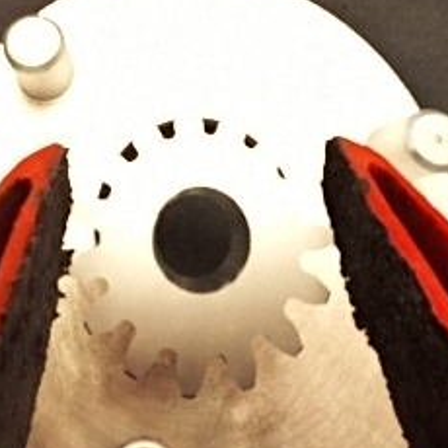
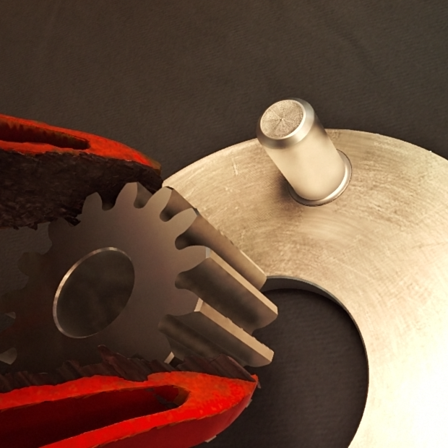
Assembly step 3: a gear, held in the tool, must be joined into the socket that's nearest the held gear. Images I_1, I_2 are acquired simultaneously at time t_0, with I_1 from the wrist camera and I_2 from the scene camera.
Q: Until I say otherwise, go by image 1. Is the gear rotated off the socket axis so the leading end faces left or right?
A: Right
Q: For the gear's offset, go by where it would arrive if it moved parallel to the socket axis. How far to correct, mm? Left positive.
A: -4 mm
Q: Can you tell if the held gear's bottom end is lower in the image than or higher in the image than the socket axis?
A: Lower
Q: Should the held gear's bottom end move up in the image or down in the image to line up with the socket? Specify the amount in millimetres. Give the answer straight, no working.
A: Up, 4 mm
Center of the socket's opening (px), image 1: (197, 218)
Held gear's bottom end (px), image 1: (193, 235)
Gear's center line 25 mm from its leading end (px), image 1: (201, 237)
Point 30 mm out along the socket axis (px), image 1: (215, 213)
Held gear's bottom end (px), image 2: (179, 342)
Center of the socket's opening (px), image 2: (259, 381)
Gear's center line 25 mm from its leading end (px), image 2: (94, 292)
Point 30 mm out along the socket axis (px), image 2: (193, 343)
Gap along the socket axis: 26 mm
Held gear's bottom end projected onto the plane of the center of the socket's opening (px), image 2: (238, 375)
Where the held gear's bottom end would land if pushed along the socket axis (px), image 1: (180, 235)
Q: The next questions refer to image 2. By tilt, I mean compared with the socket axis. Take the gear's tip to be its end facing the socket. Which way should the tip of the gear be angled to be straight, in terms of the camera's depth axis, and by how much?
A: Away from the camera, 4°
